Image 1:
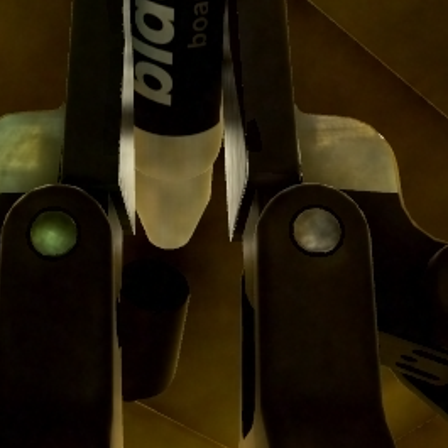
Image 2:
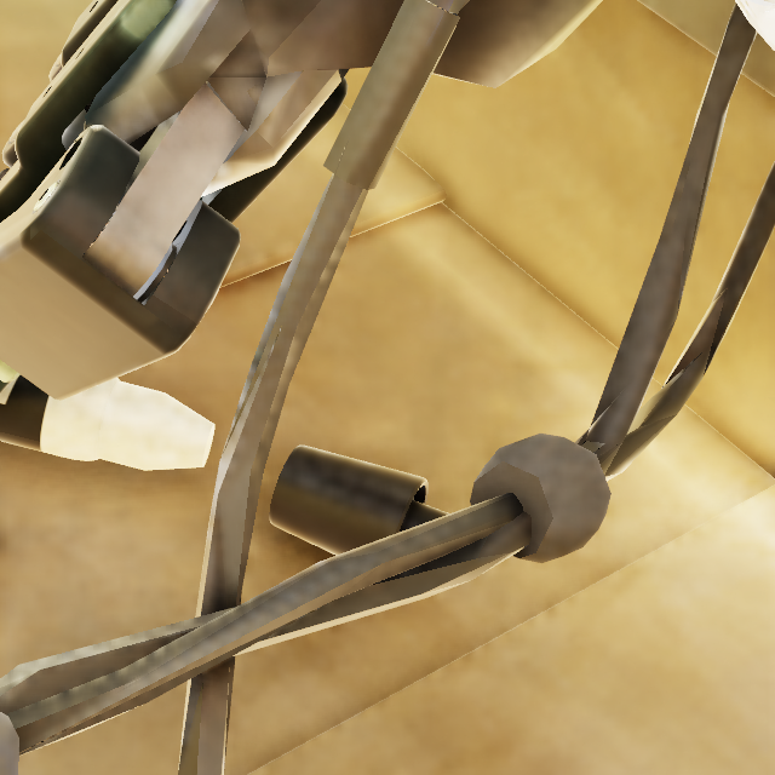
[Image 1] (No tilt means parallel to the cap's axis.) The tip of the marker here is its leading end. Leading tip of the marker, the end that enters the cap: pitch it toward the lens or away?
Toward the lens
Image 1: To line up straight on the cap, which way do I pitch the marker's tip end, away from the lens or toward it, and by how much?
Toward the lens, 4°
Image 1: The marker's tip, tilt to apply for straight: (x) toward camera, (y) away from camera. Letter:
x
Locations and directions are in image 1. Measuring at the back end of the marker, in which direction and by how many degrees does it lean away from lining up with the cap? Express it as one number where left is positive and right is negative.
+10°
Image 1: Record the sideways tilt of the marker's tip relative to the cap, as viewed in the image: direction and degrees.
Right, 10°
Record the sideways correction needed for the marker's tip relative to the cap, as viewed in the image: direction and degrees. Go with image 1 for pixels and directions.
Left, 10°
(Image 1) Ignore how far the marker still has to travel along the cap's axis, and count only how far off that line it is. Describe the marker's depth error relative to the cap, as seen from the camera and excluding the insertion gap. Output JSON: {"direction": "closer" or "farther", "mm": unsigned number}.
{"direction": "closer", "mm": 2.3}
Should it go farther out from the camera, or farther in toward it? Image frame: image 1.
Farther out from the camera, 2.3 mm.
